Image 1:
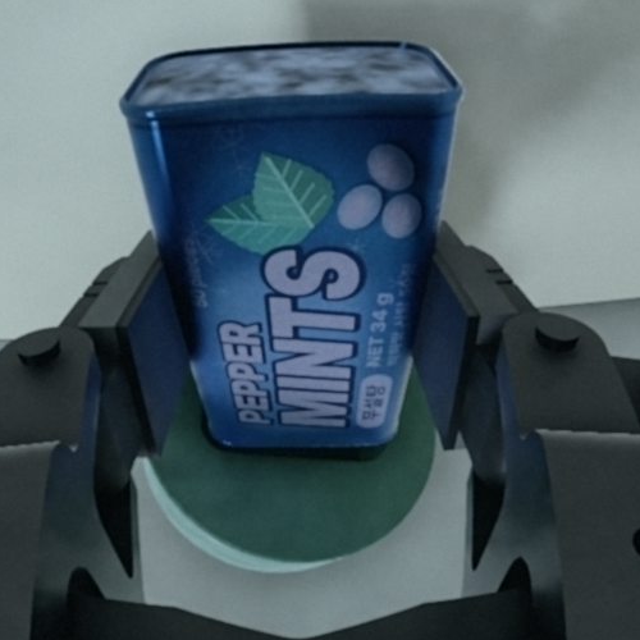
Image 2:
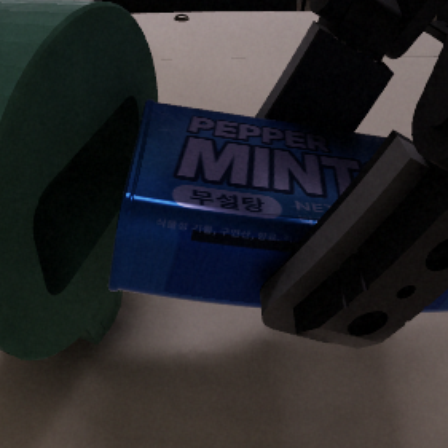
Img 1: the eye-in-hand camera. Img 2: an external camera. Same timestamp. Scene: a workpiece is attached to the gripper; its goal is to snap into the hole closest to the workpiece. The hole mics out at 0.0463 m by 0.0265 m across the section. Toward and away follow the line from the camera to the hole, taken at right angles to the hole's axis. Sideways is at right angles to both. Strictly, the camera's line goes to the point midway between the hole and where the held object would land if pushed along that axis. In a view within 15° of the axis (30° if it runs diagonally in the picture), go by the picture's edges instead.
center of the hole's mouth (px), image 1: (297, 406)
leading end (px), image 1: (302, 404)
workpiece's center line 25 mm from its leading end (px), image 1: (302, 334)
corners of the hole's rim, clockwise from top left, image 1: (207, 348), (380, 368), (389, 462), (198, 449)
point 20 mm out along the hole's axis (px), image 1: (320, 370)
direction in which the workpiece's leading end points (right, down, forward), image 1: [0.03, 0.72, 0.69]
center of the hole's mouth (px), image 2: (98, 188)
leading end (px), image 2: (129, 185)
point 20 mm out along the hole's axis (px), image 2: (191, 209)
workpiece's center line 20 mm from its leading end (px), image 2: (227, 201)
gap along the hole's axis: 6.8 mm
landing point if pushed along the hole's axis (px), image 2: (98, 178)
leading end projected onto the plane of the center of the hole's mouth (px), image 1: (295, 415)
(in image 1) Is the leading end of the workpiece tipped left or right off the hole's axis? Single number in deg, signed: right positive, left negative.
+17
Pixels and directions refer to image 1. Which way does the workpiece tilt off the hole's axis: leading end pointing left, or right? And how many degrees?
17 degrees right
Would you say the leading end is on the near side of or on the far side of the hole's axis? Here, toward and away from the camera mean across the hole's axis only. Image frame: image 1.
near side
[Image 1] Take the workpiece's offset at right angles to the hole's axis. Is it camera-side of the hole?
Yes.
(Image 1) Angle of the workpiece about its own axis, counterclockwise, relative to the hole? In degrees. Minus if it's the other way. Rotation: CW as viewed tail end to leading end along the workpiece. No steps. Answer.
-1
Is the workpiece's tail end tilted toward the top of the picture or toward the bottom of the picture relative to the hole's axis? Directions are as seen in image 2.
up
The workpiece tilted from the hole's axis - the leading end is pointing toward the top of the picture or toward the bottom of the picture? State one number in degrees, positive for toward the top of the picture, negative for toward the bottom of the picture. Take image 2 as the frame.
-3
